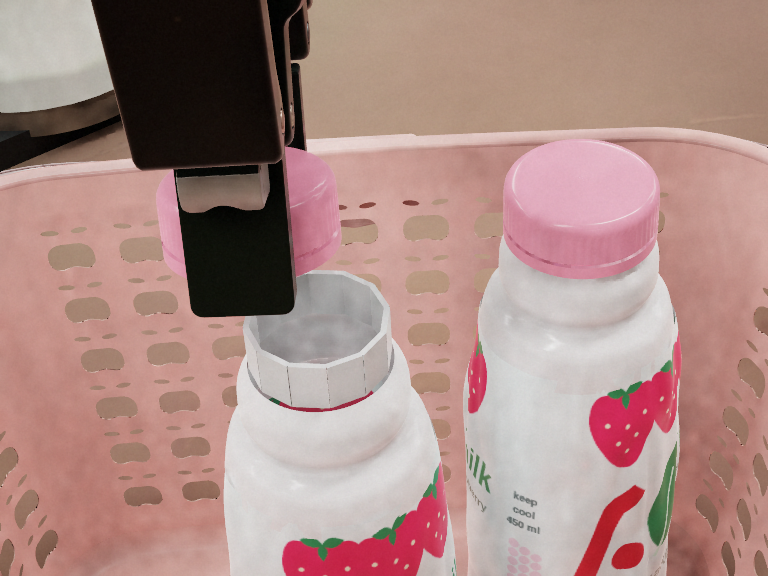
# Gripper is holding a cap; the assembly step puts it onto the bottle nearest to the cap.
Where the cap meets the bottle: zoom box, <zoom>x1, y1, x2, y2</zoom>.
<zoom>100, 120, 510, 530</zoom>
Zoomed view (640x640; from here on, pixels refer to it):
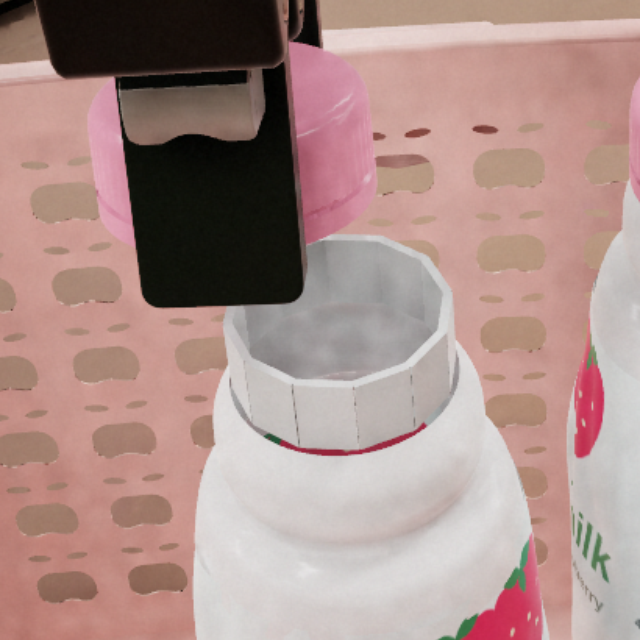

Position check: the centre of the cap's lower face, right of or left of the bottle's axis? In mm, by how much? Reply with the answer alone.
12.4 mm left

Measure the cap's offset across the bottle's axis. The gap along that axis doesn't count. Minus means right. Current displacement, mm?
12.4 mm

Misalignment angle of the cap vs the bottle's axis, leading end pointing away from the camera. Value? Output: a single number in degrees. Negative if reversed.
-12

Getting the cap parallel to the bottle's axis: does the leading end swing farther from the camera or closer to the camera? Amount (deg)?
12° farther

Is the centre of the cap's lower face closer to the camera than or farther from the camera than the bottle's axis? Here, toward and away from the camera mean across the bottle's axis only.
Farther
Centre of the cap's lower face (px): [238, 192]
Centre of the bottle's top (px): [337, 307]
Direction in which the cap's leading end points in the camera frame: [0.06, 0.87, 0.48]
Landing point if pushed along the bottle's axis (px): [253, 300]
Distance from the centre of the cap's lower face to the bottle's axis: 13.0 mm
